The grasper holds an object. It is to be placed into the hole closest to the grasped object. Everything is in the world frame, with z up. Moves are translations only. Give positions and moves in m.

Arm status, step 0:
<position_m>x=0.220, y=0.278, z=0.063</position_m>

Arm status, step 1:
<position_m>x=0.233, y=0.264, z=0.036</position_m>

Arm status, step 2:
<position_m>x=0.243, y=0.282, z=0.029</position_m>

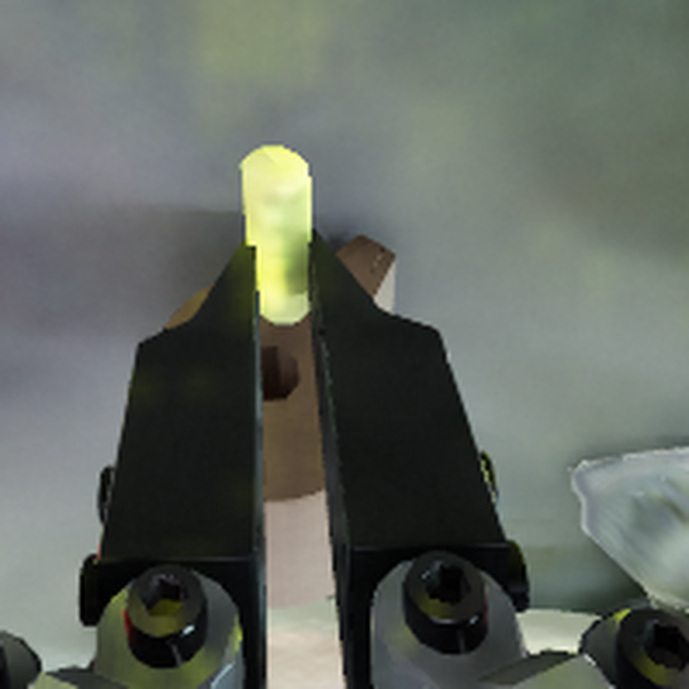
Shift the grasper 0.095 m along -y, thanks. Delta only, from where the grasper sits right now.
x=0.000, y=-0.095, z=0.000
